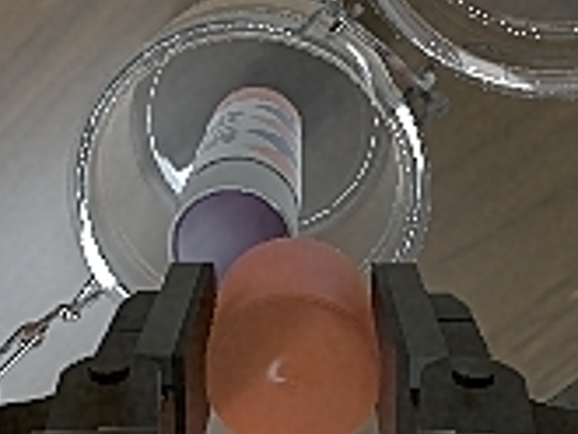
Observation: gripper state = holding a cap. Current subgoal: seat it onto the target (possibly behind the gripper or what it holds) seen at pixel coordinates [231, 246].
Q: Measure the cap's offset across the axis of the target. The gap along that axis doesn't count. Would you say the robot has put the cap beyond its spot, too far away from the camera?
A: Yes
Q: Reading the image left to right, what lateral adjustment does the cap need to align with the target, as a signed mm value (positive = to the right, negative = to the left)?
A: -13 mm
